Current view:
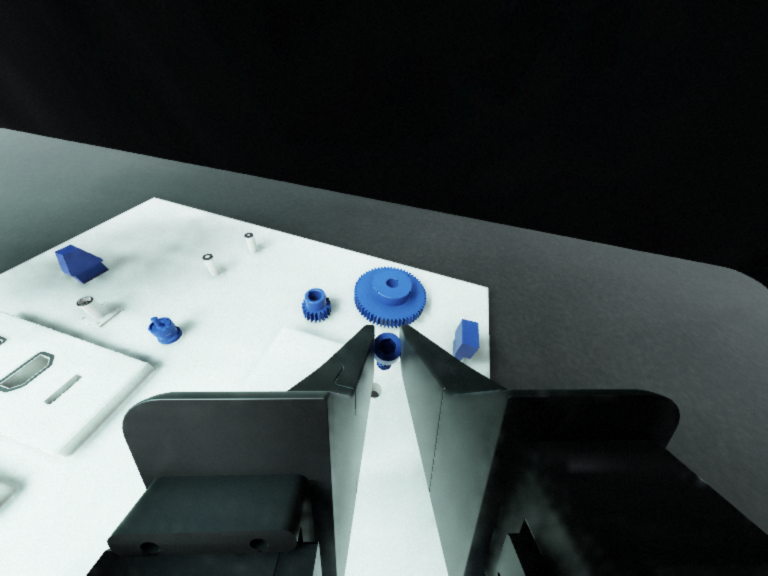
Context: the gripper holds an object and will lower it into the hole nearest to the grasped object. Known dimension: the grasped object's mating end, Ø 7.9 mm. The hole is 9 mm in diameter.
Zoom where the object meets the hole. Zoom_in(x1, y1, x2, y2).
zoom_in(340, 320, 450, 430)
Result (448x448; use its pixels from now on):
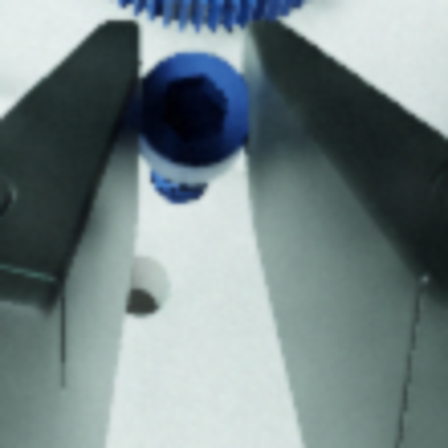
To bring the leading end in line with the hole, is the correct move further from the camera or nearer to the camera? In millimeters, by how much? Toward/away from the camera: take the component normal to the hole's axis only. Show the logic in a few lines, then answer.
Leading end at x=180, y=172, hole at x=140, y=284
Gap along the axis ≈ 34.9 mm
Pushed straight in, it lands at x=155, y=274
Its miss has a component of 13.4 px further from the camera
Scale that way ≈ 6.67 px/mm
Offset = 13.4 / 6.67 = 2.0 mm
Answer: Nearer, 2.0 mm
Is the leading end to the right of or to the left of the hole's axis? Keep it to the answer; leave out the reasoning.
Right
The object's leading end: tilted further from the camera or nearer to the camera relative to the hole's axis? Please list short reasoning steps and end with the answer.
If it were straight, the object would be seen about 26° from end-on
It's seen about 14° from end-on
Its tail end leans 26 - 14 = 12° nearer to the camera, so its leading end points further from the camera
Answer: Further
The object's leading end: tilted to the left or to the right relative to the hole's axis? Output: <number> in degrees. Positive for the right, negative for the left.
+1
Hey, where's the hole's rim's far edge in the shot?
x=147, y=255
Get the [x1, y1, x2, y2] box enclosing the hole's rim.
[110, 254, 170, 315]
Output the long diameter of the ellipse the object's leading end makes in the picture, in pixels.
64 px
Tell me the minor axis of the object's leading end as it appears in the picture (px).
62 px
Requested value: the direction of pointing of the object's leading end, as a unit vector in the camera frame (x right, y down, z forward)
[-0.05, 0.50, 0.86]
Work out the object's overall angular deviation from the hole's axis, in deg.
13°
